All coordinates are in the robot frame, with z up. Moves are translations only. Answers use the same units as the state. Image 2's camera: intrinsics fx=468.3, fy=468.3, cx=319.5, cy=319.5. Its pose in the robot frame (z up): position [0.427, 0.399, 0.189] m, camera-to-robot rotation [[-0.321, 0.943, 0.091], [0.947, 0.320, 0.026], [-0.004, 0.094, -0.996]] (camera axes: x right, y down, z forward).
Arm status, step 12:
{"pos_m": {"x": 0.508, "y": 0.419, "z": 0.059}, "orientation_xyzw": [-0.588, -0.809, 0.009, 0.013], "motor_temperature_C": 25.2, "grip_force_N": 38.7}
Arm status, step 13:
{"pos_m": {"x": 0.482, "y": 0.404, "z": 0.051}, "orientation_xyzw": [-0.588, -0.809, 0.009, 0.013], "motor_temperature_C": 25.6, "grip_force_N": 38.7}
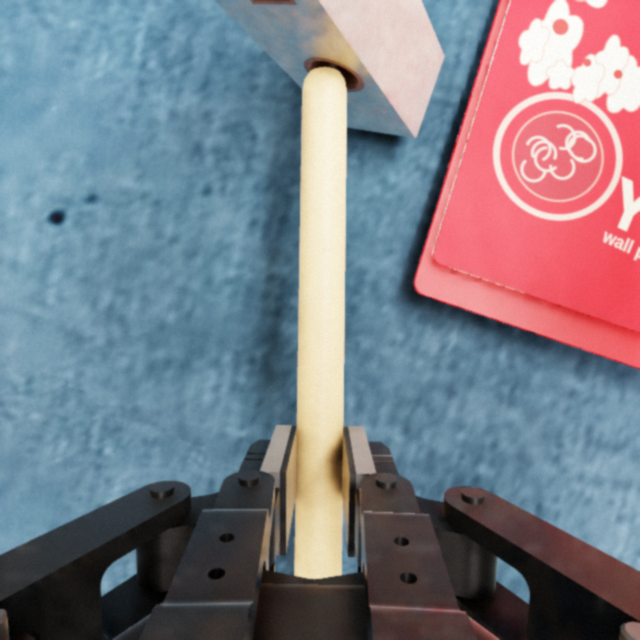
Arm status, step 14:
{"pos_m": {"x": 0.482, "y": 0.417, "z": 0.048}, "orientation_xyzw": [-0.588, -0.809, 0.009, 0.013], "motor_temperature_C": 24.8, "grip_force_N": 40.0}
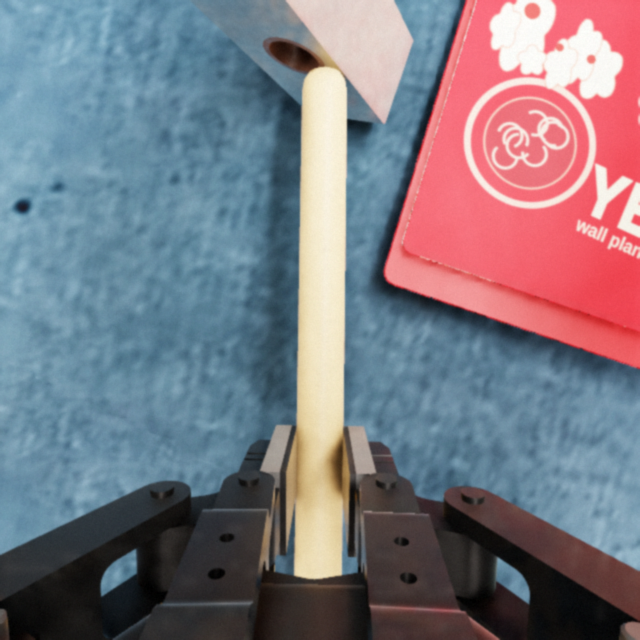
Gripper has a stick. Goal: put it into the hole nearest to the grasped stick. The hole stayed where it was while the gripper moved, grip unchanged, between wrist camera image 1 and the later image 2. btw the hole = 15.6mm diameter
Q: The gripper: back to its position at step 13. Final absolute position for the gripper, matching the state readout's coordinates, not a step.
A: {"x": 0.482, "y": 0.404, "z": 0.051}

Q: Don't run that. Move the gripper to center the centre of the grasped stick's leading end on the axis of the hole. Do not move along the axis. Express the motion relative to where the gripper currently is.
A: {"x": 0.000, "y": -0.010, "z": -0.001}
